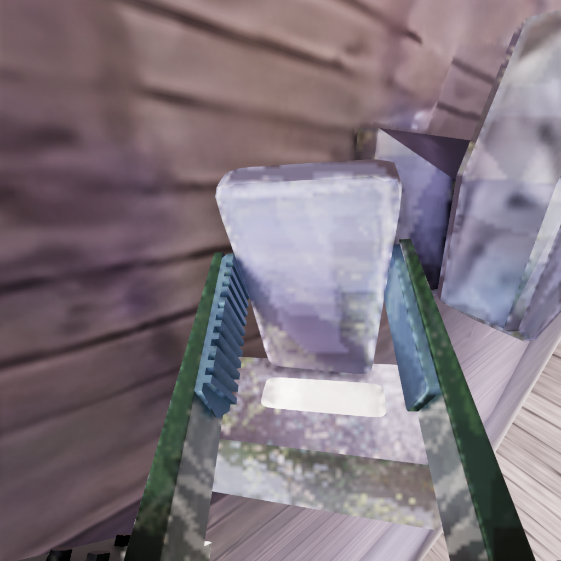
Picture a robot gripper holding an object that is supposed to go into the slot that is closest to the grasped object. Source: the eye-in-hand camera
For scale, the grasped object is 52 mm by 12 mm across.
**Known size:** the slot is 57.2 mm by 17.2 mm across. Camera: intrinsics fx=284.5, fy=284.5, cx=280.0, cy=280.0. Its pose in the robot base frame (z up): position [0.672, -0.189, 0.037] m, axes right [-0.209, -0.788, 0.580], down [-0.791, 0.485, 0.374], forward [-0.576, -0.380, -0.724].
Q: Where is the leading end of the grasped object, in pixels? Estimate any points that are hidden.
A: (319, 360)
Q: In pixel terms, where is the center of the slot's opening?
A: (321, 395)
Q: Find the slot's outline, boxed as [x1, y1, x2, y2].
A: [258, 376, 387, 418]
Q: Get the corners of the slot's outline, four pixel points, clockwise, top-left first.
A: (267, 376), (383, 384), (387, 418), (258, 406)
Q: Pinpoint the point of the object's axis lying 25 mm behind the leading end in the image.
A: (316, 332)
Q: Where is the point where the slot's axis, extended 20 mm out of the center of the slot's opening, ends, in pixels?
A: (318, 367)
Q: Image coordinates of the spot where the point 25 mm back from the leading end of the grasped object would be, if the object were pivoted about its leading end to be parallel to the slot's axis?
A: (315, 324)
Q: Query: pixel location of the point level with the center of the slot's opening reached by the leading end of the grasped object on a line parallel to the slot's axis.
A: (319, 365)
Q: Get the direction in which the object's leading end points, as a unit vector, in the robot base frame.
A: [-0.99, -0.03, -0.16]
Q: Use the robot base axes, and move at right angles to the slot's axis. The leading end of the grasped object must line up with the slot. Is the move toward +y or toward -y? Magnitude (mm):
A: +y, 11.1 mm
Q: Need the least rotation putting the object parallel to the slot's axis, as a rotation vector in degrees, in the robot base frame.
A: [1, 9, -6]
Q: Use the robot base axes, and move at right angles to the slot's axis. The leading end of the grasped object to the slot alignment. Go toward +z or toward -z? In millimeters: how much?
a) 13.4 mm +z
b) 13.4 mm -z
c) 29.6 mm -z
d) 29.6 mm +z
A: a
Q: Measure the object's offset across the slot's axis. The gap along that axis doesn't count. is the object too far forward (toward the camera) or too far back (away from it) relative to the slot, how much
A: too far back, 17.4 mm
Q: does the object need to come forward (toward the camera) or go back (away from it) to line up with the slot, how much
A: forward, 17.4 mm
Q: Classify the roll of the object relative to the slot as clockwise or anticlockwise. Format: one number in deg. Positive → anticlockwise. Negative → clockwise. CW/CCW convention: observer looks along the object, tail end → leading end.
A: -1
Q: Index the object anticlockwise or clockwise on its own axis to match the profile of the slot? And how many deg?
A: anticlockwise, 1°
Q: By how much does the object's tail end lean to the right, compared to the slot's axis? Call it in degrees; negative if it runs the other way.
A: 0
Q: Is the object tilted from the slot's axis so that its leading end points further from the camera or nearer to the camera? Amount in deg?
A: further, 11°
